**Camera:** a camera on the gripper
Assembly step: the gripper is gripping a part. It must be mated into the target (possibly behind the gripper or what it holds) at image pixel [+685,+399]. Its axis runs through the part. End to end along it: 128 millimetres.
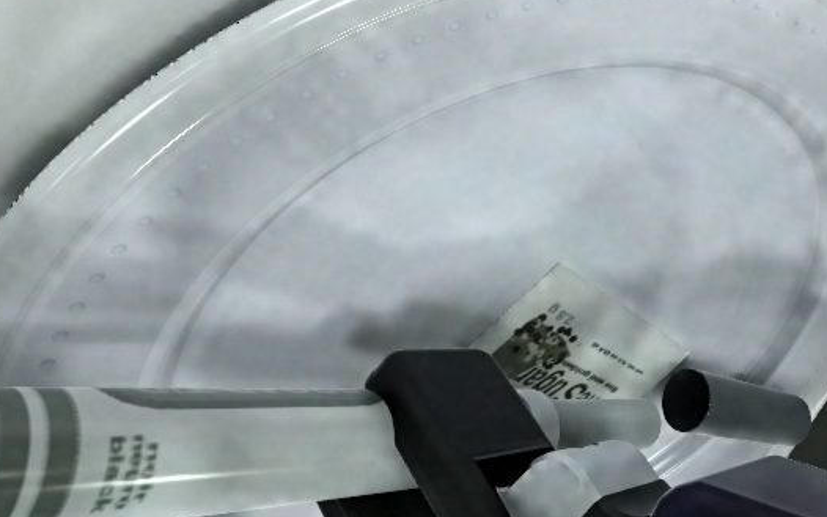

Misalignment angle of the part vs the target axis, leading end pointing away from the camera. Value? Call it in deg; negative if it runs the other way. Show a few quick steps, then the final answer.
Leading end at [640, 423]
50 mm back along its center line: [471, 433]
If it were straight, that would be at [445, 394]
The difference has a component of 29.7 px closer to the camera
At about 3.52 px/mm, that's 29.7 / 3.52 = 8.4 mm
Its back end leans asin(8.4 / 50) = 10° that way, so its leading end points farther from the camera
So: 10
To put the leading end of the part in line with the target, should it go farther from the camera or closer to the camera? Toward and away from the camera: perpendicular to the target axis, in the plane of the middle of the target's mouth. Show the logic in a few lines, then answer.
Leading end at [640, 423], target at [685, 399]
Gap along the axis ≈ 11.9 mm
Pushed straight in, it lands at [674, 428]
Its miss has a component of 5.6 px farther from the camera
Scale that way ≈ 3.34 px/mm
Offset = 5.6 / 3.34 = 1.7 mm
So: Closer
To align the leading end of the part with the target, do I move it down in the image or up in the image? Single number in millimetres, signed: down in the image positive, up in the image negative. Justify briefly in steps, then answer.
Leading end at [640, 423], target at [685, 399]
Gap along the axis ≈ 11.9 mm
Pushed straight in, it lands at [674, 428]
Its miss has a component of 30.6 px down in the image
Scale that way ≈ 4.49 px/mm
Offset = 30.6 / 4.49 = 6.8 mm
So: -6.8
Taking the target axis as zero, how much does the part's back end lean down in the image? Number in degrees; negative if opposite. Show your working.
Leading end at [640, 423]
50 mm back along its center line: [471, 433]
If it were straight, that would be at [445, 394]
The difference has a component of 33.1 px down in the image
At about 6.27 px/mm, that's 33.1 / 6.27 = 5.3 mm
Its back end leans asin(5.3 / 50) = 6° that way, so its leading end points up in the image
So: 6
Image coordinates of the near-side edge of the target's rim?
[709, 403]
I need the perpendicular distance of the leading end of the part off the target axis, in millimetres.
7.0 mm
